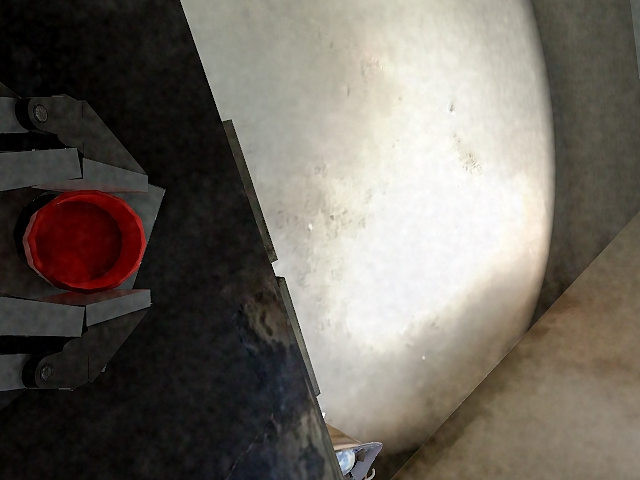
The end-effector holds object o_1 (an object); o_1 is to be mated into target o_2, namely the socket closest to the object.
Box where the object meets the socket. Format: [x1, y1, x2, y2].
[0, 120, 220, 340]
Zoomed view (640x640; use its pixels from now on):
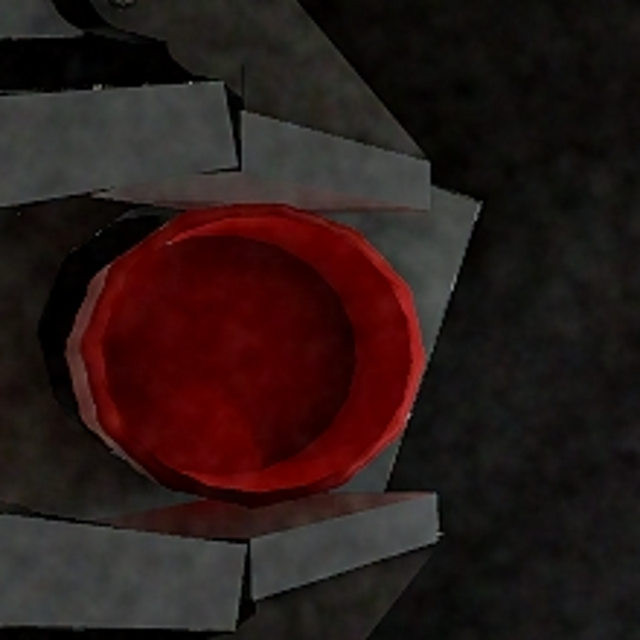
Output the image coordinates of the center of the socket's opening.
(207, 336)
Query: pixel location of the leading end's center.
(226, 356)
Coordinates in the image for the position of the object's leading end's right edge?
(369, 355)
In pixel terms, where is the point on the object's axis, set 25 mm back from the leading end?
(263, 355)
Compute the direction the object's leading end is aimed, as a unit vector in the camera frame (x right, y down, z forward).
[-0.62, 0.01, 0.79]
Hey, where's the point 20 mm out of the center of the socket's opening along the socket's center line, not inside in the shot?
(234, 335)
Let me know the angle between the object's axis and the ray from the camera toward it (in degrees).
9°
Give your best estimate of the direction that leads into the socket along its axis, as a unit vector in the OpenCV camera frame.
[-0.62, 0.00, 0.79]
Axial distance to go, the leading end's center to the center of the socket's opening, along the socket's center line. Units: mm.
Unclear when looking along the axis: about 0 to 17 mm. A side view would settle it.
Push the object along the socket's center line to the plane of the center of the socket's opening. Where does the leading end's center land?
(223, 356)
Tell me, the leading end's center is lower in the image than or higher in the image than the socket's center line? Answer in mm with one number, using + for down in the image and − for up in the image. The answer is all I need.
2.6
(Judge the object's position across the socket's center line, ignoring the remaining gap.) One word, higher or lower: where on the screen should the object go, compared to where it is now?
higher
